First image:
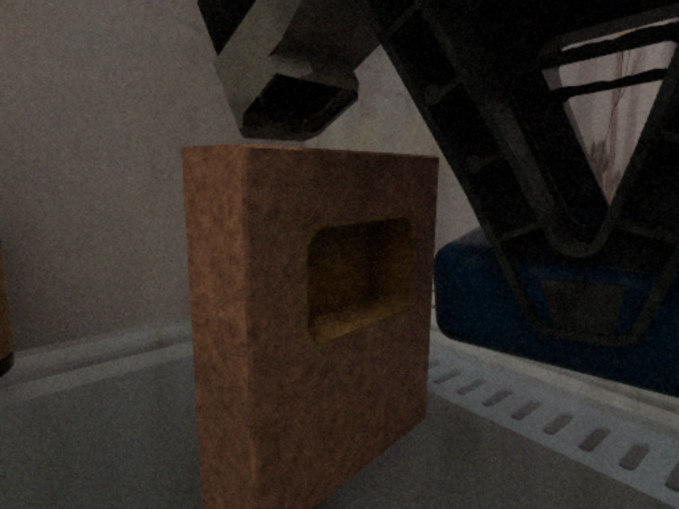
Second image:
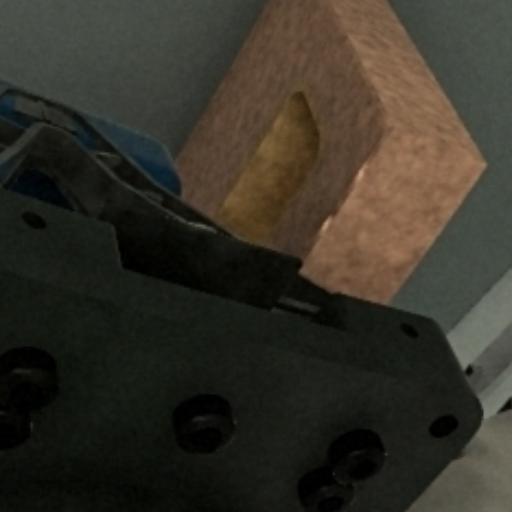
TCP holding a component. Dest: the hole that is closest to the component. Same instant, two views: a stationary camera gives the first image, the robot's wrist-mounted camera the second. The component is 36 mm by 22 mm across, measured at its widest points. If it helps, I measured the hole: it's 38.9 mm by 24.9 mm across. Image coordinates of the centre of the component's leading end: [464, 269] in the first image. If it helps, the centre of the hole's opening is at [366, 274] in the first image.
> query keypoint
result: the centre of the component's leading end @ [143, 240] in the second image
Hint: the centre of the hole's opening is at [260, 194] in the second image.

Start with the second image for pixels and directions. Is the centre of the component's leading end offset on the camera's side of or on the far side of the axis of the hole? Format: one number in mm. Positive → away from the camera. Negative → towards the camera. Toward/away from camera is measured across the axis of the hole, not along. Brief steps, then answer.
The second image: leading end at [143, 240], hole at [260, 194]
The first image: leading end at [464, 269], hole at [366, 274]
Let g be the gap along the axis, d the offset away from the second image's camera, and s the offset downward in the second image
s ≈ 16.0 mm
In the second image it looks 17.3 mm out along the axis: 0.92 g + 0.38 d - 0.02 s = 17.3
In the first image it looks -5.9 mm across the axis (down is positive): 0.68 d - 0.73 s = -5.9
Solving: g = 15.6 mm, d = 8.5 mm
Answer: +8.5

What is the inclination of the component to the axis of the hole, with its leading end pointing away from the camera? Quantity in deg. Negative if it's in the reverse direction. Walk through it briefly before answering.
If it were straight, the component would be seen about 72° from end-on
It's seen about 71° from end-on
Its tail end leans 72 - 71 = 1° towards the camera, so its leading end points away from the camera
Answer: +1

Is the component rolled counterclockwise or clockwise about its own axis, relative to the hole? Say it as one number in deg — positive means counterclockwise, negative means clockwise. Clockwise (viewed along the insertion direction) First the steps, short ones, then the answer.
Across its leading end, its midline runs from [106, 308] to [182, 168]
Matched to the hole, that would run from [105, 301] to [184, 175]
So it's rolled about 9° counterclockwise
Answer: +9
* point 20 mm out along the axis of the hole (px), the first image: [444, 290]
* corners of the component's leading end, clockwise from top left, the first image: [426, 251], [491, 215], [493, 283], [431, 334]
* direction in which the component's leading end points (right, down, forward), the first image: [-0.75, -0.11, 0.66]
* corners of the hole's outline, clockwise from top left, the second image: [299, 81], [325, 148], [217, 308], [204, 233]
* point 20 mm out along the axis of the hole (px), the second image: [166, 158]
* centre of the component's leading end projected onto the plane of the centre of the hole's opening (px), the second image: [214, 266]
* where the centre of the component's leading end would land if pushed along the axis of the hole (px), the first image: [409, 260]

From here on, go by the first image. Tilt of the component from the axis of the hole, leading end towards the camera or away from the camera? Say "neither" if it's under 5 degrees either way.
neither
